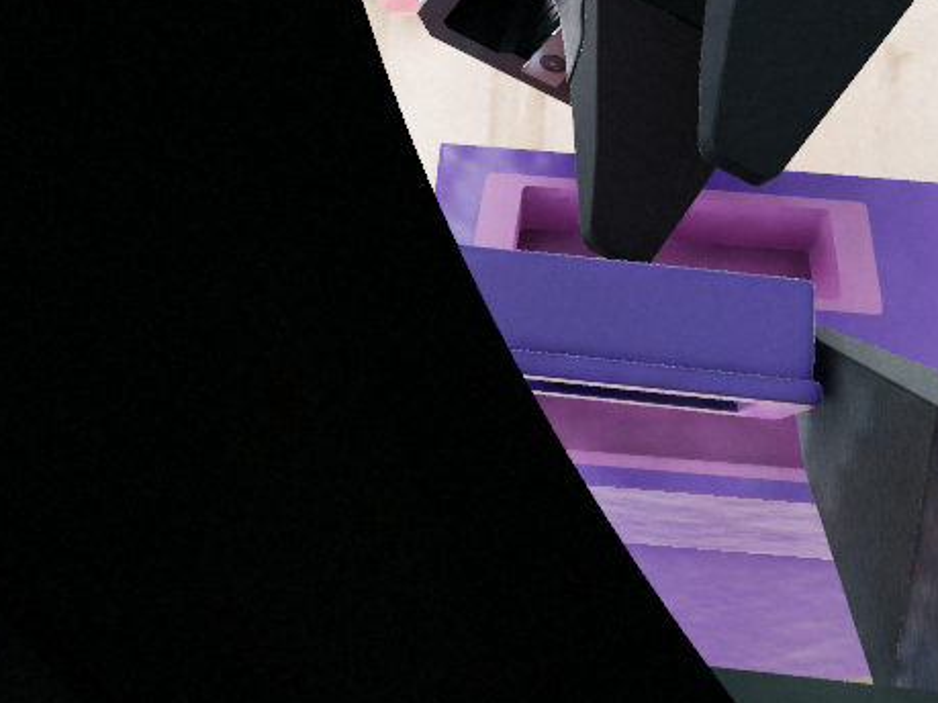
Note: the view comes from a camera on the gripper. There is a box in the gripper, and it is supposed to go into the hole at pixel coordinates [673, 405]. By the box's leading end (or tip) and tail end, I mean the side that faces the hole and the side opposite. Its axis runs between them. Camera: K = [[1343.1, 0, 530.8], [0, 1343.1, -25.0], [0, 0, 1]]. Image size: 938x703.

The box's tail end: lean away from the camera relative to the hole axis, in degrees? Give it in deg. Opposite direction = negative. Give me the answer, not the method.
-14
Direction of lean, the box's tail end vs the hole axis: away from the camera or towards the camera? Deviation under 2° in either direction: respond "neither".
towards
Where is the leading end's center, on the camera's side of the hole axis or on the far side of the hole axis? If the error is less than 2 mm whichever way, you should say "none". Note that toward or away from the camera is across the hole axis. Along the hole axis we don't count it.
camera's side
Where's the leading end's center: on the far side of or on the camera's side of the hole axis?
camera's side
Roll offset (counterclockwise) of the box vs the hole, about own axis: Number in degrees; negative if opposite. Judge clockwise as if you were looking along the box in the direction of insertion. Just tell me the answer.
-2
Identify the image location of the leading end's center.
[581, 345]
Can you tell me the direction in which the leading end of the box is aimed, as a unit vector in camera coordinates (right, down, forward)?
[0.01, 0.36, 0.93]
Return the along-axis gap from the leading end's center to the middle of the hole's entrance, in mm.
41.1
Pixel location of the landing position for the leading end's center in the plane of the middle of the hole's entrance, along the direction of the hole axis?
[565, 427]
